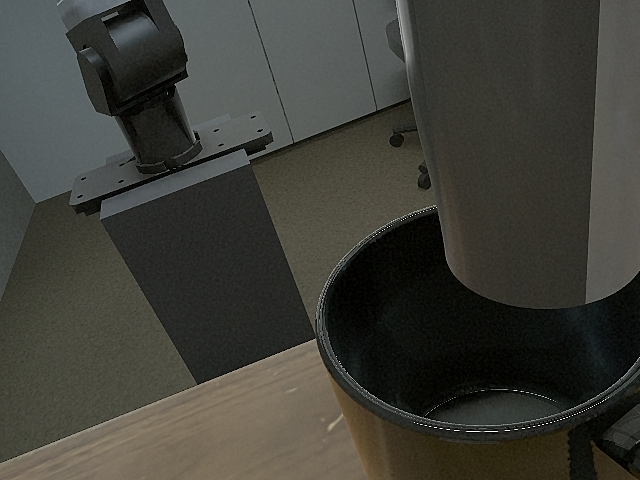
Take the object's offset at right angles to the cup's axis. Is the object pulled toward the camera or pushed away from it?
pulled
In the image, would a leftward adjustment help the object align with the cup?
Yes
